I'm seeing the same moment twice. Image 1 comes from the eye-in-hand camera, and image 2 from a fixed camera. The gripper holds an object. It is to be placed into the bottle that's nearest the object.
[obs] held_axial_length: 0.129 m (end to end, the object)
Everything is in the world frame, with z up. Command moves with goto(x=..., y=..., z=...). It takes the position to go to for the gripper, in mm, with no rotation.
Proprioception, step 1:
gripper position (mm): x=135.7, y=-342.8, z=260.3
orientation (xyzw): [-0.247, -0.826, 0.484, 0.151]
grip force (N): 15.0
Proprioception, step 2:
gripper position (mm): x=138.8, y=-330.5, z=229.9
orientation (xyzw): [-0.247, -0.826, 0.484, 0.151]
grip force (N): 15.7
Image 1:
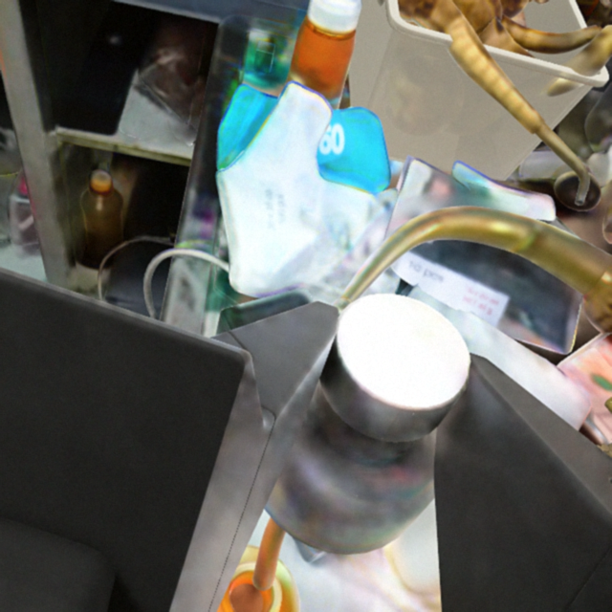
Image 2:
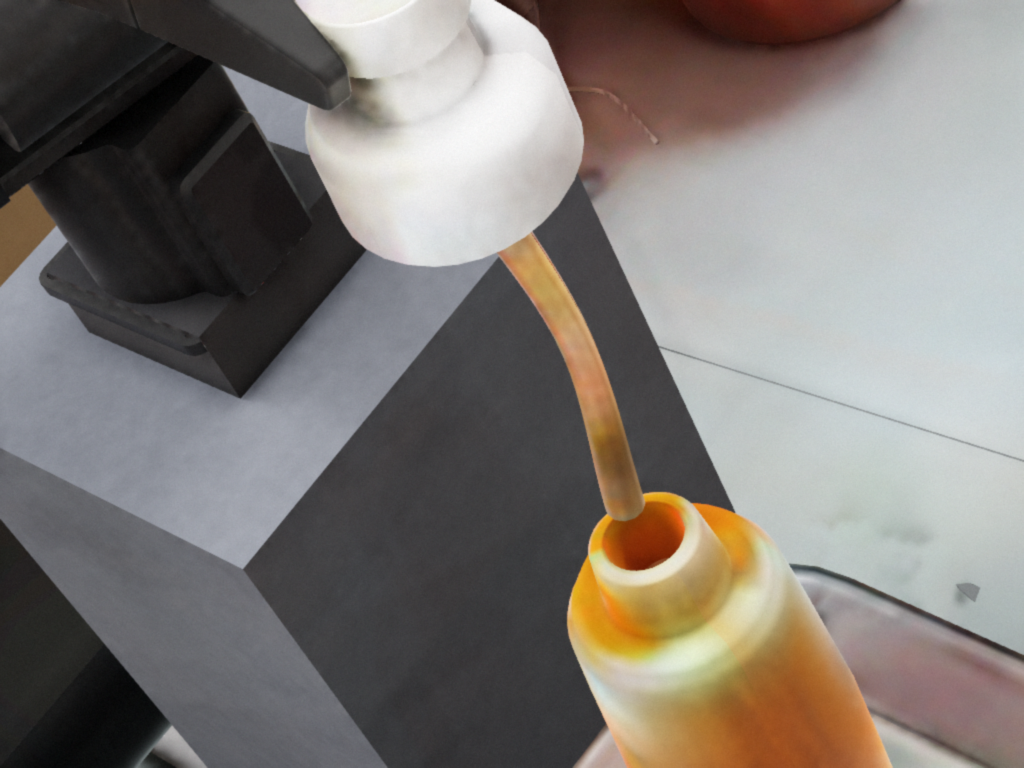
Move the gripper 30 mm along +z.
goto(x=138.8, y=-330.5, z=259.9)
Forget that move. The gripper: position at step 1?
x=135.7, y=-342.8, z=260.3
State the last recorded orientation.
[-0.247, -0.826, 0.484, 0.151]
